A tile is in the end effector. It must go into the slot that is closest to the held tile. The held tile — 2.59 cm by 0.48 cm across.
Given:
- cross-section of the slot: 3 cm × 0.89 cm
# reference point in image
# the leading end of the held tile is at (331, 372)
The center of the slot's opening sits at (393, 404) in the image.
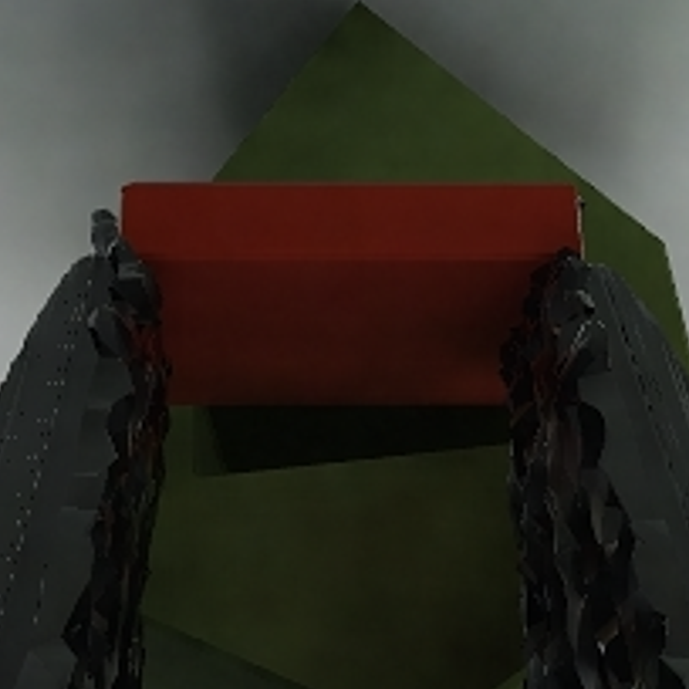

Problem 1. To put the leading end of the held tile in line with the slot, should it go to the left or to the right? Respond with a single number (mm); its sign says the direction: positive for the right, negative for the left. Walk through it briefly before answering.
Leading end at (331, 372), slot at (393, 404)
Gap along the axis ≈ 6.6 mm
Pushed straight in, it lands at (343, 426)
Its miss has a component of 53.8 px to the left
Scale that way ≈ 13.64 px/mm
Offset = 53.8 / 13.64 = 3.9 mm
=> 3.9
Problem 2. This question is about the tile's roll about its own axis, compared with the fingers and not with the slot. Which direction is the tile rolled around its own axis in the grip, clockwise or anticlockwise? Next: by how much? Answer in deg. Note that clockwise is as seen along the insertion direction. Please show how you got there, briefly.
Across its leading end, its midline runs from (146, 373) to (515, 372)
Square in the fingers, that would run from (146, 368) to (515, 376)
So it's rolled about 2° anticlockwise
=> anticlockwise, 2 degrees
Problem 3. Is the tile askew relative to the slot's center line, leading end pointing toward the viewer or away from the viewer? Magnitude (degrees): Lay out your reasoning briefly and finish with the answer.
Leading end at (331, 372)
20 mm back along its center line: (346, 260)
If it were straight, that would be at (289, 180)
The difference has a component of 76.6 px toward the viewer
At about 12.38 px/mm, that's 76.6 / 12.38 = 6.2 mm
Its back end leans asin(6.2 / 20) = 18° that way, so its leading end points away from the viewer
=> away, 18 degrees
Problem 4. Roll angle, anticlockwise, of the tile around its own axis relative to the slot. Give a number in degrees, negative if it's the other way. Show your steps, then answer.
Across its leading end, its midline runs from (146, 373) to (515, 372)
Matched to the slot, that would run from (145, 380) to (514, 365)
So it's rolled about 2° clockwise
=> -2
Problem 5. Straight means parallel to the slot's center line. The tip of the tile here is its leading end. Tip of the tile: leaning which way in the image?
Left
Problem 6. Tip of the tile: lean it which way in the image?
Right
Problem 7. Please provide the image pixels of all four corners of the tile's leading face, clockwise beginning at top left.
(147, 341), (512, 340), (517, 405), (144, 406)
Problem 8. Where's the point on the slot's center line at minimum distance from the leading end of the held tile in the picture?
(384, 351)
